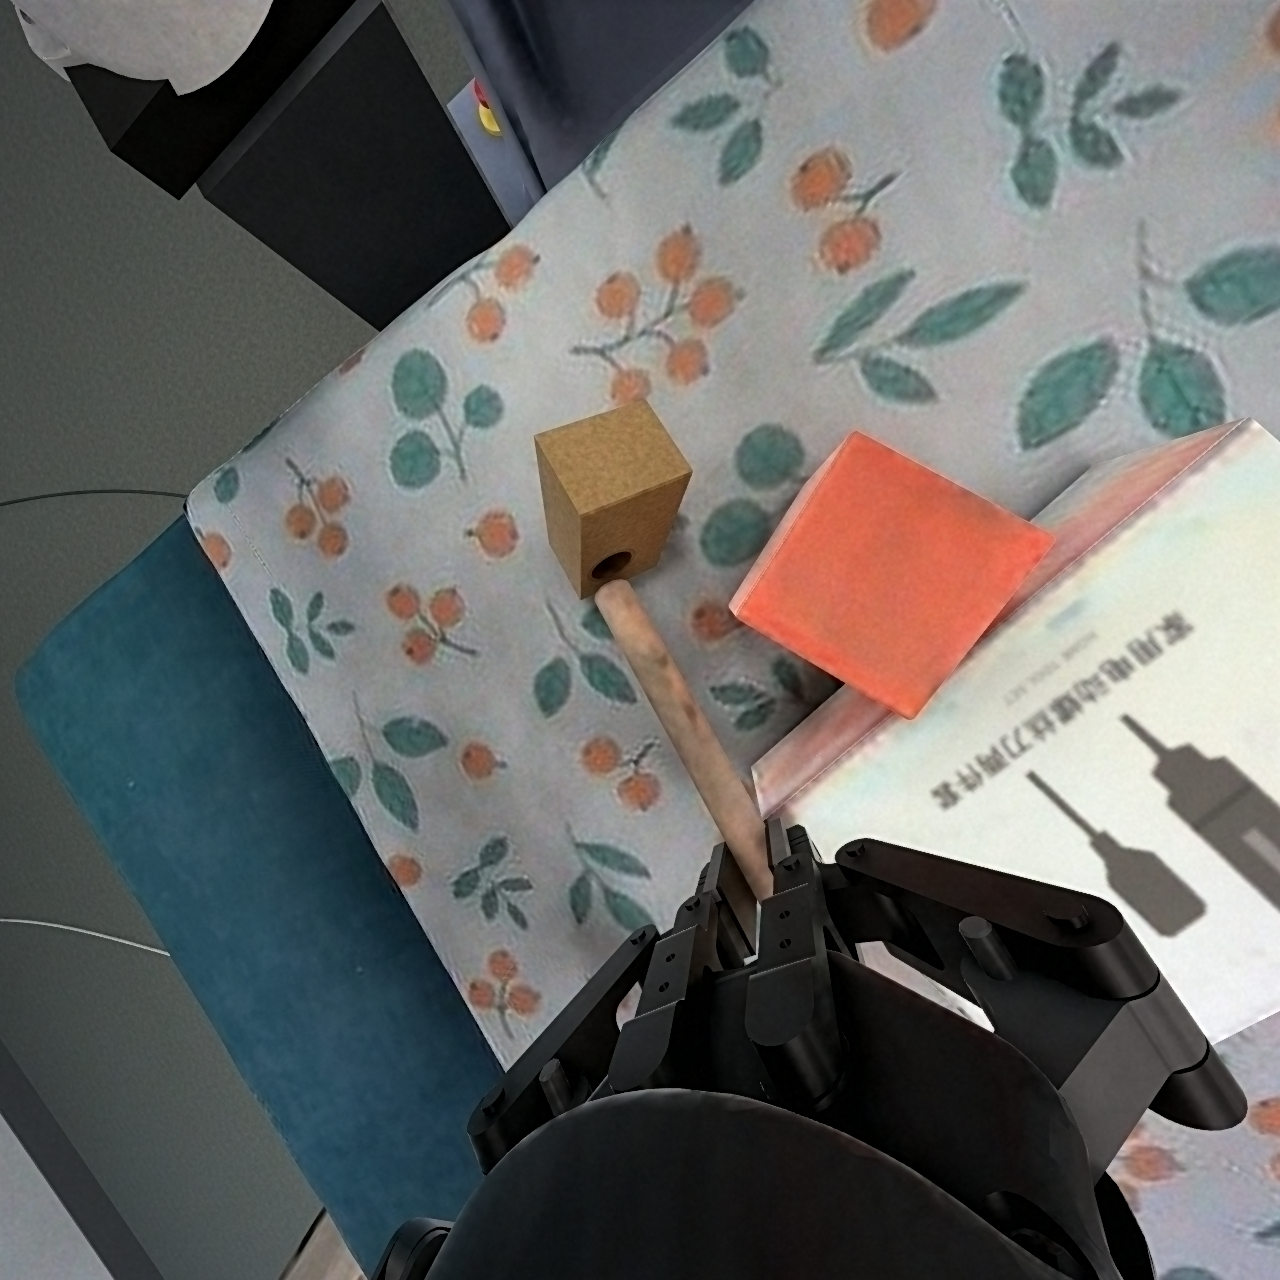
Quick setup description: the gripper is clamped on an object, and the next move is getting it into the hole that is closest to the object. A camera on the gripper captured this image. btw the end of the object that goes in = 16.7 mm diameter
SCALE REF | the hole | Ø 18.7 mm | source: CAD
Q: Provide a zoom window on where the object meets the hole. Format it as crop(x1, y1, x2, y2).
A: crop(520, 500, 740, 720)
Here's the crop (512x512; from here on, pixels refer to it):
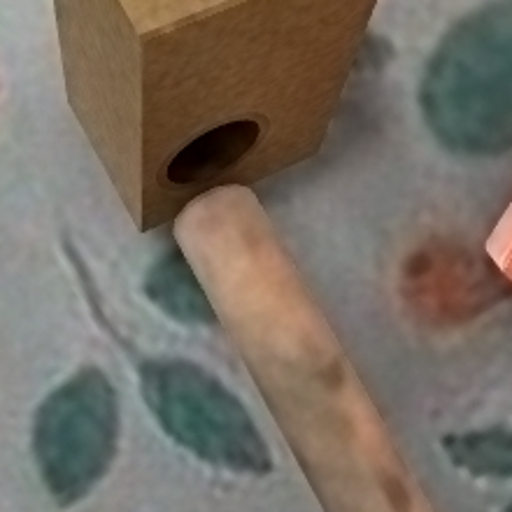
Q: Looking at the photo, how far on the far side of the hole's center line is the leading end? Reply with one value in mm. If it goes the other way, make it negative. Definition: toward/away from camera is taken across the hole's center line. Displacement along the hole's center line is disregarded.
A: 8.1
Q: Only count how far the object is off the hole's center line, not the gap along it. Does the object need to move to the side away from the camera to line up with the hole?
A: No
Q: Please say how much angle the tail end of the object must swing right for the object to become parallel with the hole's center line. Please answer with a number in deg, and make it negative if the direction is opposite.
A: 1
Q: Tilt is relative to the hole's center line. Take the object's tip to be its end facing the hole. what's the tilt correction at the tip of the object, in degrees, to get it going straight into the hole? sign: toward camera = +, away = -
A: -3°
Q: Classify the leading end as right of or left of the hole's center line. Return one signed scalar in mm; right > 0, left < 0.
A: -5.5
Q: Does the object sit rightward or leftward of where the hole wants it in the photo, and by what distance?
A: Leftward, 5.5 mm
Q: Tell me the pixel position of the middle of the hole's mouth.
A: (213, 152)
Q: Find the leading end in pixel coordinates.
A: (204, 197)
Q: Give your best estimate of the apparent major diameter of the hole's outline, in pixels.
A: 105 px
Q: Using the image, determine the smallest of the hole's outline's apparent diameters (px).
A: 40 px
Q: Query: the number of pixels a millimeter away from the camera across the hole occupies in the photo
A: 2.2
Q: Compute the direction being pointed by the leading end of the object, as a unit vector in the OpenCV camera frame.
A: [-0.48, -0.87, 0.15]
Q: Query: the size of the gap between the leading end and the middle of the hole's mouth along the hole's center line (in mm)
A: 3.4 mm
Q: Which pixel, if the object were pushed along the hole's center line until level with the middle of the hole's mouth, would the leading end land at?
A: (195, 182)
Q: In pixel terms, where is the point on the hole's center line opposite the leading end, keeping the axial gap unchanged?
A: (222, 168)
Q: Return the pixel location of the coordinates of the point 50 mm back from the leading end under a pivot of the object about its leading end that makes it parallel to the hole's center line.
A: (338, 433)
